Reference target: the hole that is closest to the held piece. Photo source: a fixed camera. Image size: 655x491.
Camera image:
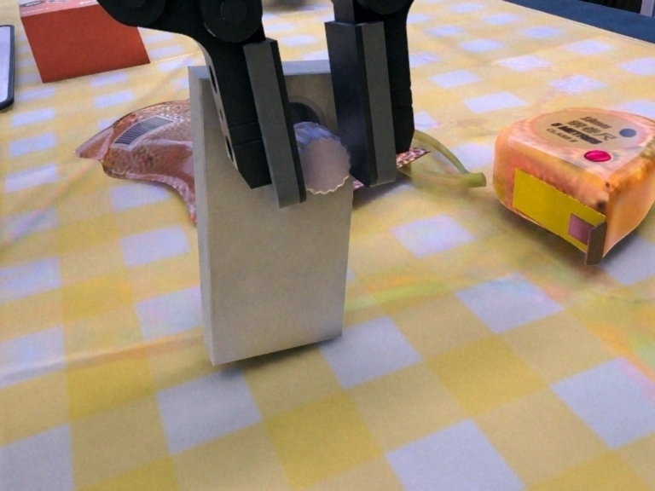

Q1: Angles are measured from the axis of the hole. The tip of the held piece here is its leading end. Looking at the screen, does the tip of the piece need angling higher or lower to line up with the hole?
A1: Higher
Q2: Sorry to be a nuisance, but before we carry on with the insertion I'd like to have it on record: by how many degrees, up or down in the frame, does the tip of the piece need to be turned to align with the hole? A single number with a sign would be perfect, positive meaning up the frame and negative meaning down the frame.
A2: +12°
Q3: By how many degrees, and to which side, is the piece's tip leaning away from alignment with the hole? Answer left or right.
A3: 6 degrees, right
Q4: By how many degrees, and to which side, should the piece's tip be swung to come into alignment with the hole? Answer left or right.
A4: 6 degrees, left
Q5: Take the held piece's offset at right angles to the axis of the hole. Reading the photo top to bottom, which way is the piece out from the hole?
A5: Toward the bottom
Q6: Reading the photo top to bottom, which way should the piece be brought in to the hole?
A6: Toward the top
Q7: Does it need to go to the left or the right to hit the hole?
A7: left
